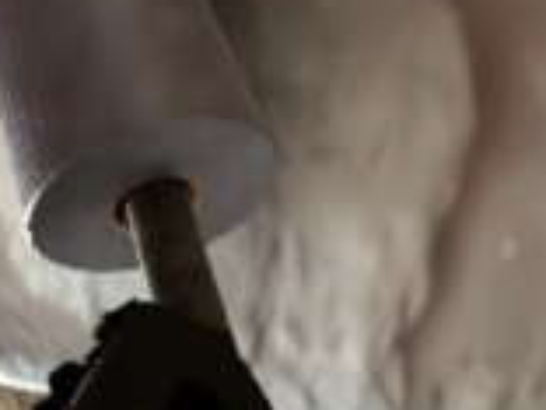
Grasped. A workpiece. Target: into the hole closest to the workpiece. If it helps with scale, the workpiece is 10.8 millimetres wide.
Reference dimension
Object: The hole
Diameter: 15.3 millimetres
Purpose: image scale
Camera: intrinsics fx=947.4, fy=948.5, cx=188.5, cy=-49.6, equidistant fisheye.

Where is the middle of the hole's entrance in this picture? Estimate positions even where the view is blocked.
(155, 203)
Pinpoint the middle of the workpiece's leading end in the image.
(157, 201)
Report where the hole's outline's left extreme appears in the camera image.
(114, 218)
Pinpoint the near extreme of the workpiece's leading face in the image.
(150, 181)
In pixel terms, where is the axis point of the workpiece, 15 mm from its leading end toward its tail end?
(177, 270)
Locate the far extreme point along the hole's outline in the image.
(162, 223)
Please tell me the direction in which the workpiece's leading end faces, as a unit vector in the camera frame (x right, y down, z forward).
[-0.23, -0.56, 0.79]
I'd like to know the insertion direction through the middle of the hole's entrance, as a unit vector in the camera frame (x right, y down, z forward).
[-0.31, -0.65, 0.69]
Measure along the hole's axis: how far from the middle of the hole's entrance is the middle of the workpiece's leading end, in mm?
4 mm
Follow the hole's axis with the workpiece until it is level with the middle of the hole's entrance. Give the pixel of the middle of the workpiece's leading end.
(151, 184)
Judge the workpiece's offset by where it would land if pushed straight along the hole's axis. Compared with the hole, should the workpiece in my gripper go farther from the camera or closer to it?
It should go farther from the camera.
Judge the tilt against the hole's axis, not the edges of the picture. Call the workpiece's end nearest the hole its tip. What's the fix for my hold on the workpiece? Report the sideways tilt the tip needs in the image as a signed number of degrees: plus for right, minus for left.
-3°
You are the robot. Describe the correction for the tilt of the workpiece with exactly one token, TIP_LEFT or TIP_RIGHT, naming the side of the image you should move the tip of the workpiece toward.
TIP_LEFT
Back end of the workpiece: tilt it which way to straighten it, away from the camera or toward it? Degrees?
Away from the camera, 8°
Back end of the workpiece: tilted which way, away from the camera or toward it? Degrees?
Toward the camera, 8°
